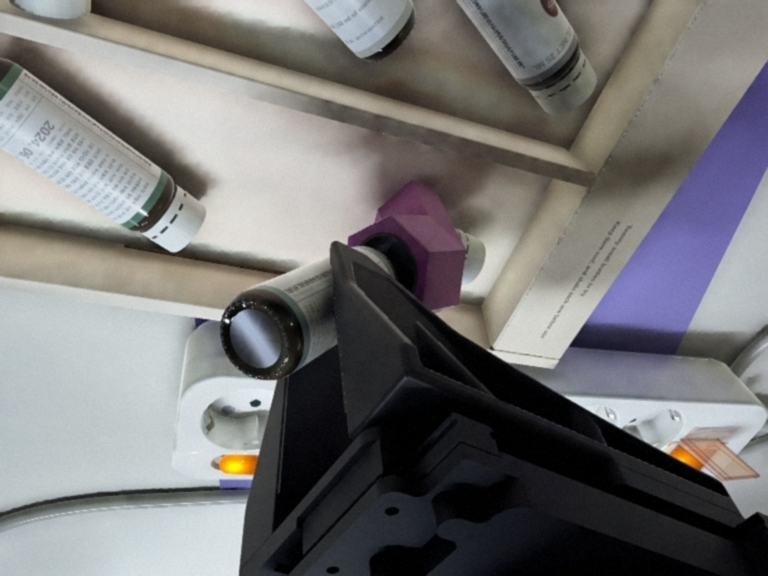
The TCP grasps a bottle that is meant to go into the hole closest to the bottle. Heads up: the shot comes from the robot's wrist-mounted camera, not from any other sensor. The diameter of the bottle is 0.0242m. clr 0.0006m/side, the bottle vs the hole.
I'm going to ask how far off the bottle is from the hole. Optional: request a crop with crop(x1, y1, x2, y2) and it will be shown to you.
crop(160, 90, 550, 480)
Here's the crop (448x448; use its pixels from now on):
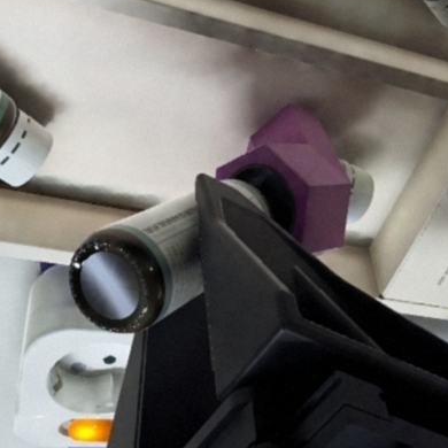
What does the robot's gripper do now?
Swing the bottle's rear end 10° up in the image and 10° farther from the camera, pivoting on its leading end. Move the bottle 0.7 mm up in the image. Then slide it straight in.
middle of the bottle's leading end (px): [248, 213]
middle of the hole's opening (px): [256, 210]
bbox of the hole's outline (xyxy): [223, 167, 292, 251]
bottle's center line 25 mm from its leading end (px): [208, 234]
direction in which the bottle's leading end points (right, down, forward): [0.42, -0.24, 0.88]
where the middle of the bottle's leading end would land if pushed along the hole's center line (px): [255, 212]
